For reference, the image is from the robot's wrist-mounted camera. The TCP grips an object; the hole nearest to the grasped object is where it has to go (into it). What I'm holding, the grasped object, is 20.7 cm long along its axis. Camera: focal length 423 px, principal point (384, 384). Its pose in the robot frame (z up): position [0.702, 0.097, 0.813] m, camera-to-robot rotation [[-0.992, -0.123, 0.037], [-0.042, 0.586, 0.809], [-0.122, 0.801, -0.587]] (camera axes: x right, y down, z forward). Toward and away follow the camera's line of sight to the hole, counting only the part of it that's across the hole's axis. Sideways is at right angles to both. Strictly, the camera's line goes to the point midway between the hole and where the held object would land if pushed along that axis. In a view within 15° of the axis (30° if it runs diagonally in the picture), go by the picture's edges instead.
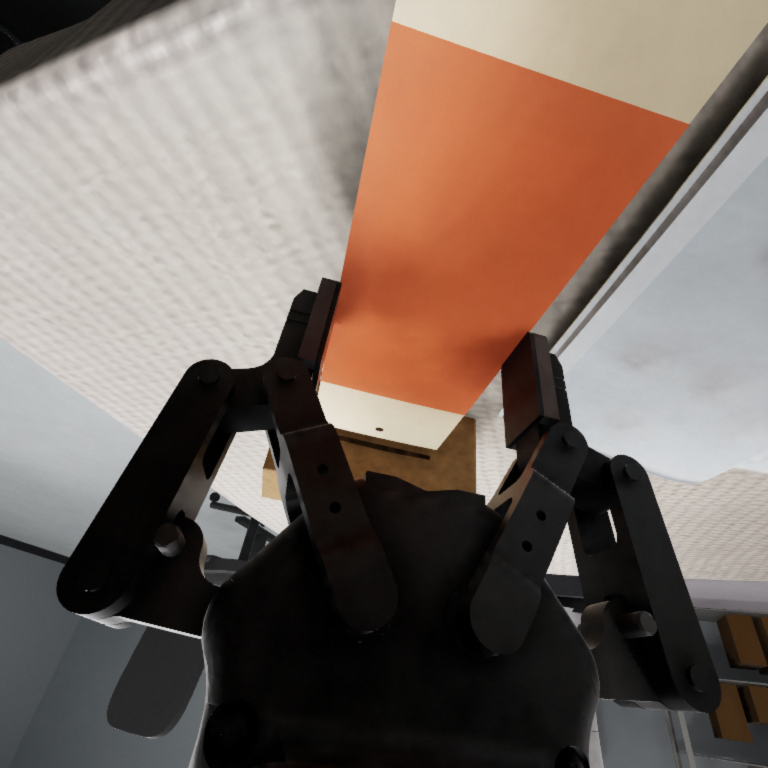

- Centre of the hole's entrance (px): (370, 445)
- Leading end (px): (375, 436)
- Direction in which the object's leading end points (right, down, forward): [-0.23, 0.55, 0.80]
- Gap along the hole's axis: 16.3 mm
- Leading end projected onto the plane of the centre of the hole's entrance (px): (369, 449)
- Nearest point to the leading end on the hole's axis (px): (377, 431)
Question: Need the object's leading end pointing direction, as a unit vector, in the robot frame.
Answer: [0.19, 0.98, 0.00]
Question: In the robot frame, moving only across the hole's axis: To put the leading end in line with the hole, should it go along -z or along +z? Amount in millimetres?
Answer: -z, 2.9 mm
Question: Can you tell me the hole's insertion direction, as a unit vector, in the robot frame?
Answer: [0.20, 0.98, 0.00]
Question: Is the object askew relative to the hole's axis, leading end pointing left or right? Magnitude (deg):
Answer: Right, 1°
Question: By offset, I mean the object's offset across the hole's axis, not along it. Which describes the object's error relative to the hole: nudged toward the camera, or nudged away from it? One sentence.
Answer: It's nudged toward the camera.
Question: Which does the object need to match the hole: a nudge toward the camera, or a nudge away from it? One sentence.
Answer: It needs a nudge away from the camera.
